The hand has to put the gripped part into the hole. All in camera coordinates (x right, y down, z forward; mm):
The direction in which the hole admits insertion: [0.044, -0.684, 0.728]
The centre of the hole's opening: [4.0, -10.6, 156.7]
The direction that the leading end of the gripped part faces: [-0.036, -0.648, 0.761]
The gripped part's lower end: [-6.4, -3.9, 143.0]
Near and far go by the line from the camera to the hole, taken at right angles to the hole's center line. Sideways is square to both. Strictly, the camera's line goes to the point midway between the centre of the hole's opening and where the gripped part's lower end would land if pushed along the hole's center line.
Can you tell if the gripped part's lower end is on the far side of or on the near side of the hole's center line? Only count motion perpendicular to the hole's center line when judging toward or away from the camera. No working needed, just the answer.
near side

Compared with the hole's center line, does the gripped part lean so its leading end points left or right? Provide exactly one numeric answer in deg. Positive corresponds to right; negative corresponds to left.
-4

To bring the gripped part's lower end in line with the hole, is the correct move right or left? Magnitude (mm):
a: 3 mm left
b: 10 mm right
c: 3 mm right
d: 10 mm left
b

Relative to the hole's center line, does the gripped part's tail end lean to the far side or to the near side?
near side
